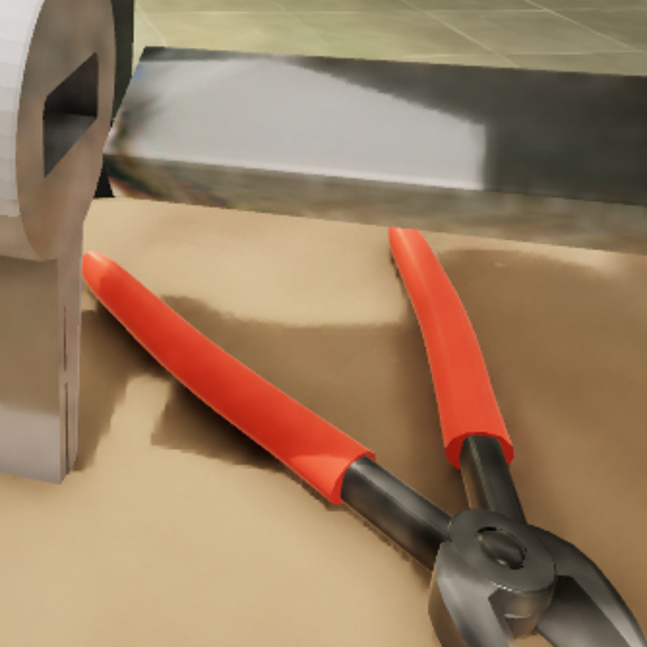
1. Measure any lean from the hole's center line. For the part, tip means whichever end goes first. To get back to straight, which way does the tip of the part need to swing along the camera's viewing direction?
Toward the camera
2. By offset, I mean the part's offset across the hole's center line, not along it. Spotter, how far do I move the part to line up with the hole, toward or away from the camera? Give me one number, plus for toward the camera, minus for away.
-2.2 mm
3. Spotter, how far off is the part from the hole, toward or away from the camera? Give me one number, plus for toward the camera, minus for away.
+2.2 mm
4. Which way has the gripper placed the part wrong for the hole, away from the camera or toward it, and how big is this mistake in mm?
Toward the camera, 2.2 mm.
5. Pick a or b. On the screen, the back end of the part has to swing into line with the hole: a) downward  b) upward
a
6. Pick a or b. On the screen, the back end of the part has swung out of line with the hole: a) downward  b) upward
b
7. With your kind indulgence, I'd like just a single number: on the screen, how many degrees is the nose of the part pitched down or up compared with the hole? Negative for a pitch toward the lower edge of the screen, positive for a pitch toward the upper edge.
-2°
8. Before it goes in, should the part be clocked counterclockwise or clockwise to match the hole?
clockwise
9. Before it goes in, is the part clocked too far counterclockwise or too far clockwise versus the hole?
counterclockwise
